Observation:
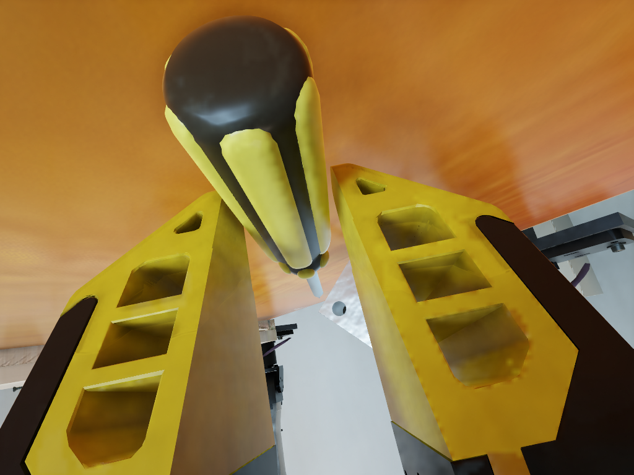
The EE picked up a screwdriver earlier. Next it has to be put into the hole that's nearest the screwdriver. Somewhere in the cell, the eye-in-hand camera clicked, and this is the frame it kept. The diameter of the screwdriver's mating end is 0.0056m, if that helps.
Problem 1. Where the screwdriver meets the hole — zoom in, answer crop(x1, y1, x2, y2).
crop(270, 250, 370, 350)
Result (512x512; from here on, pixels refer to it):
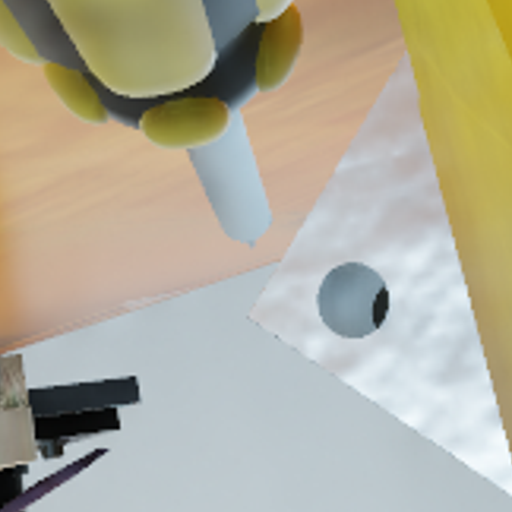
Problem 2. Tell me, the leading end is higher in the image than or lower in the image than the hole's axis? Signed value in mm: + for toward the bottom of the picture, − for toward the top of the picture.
-5.4
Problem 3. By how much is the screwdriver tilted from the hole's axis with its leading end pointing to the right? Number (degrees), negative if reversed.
-12.7
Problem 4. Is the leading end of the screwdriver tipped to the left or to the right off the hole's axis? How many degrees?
left, 12.7°
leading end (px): (253, 238)
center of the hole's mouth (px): (353, 300)
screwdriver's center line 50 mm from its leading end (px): (213, 133)
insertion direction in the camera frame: [0.29, 0.25, 0.92]
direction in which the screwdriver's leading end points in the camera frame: [0.08, 0.34, 0.94]
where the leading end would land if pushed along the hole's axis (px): (318, 258)
